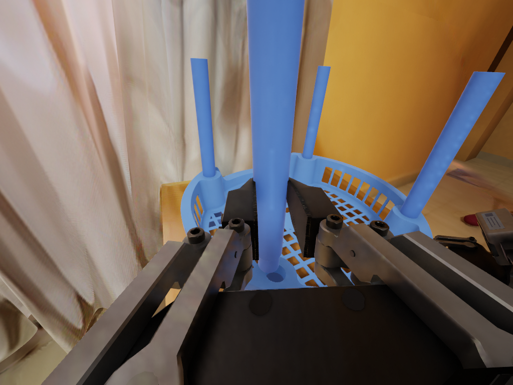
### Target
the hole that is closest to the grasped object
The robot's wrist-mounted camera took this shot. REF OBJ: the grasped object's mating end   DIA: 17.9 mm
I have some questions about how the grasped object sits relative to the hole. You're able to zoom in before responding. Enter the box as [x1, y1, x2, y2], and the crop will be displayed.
[210, 190, 320, 300]
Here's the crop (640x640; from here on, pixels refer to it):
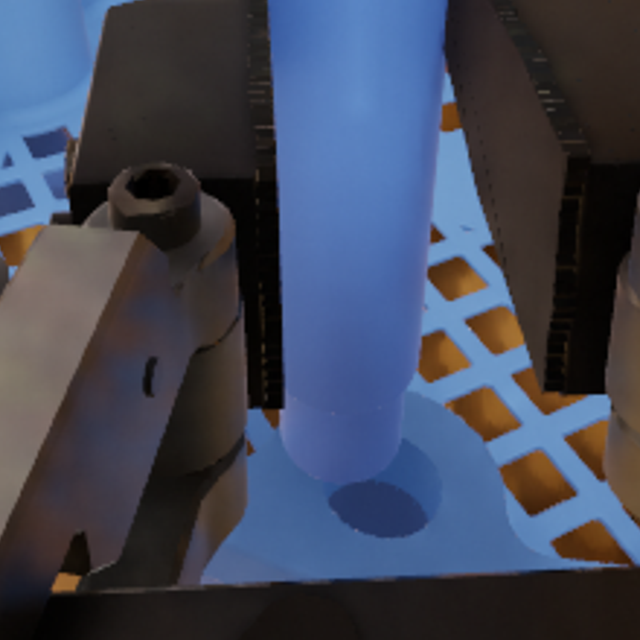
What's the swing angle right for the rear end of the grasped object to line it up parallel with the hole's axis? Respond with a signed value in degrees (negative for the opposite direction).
3
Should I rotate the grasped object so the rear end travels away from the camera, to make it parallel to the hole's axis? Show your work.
If it were straight, the grasped object would be seen about 39° from end-on
It's seen about 33° from end-on
Its rear end leans 39 - 33 = 6° towards the camera, so its lower end points away from the camera
Answer: yes
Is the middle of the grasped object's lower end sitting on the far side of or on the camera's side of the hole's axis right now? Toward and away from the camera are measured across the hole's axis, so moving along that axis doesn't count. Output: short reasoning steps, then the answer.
Lower end at [340, 431], hole at [381, 483]
Gap along the axis ≈ 14.7 mm
Pushed straight in, it lands at [333, 493]
Its miss has a component of 19.2 px towards the camera
Scale that way ≈ 5.53 px/mm
Offset = 19.2 / 5.53 = 3.5 mm
Answer: camera's side
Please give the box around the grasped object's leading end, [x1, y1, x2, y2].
[280, 380, 400, 487]
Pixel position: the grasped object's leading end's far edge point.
[348, 380]
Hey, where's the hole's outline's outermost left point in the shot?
[323, 472]
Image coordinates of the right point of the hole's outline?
[441, 494]
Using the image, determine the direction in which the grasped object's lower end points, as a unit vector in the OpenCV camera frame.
[0.02, 0.79, 0.61]
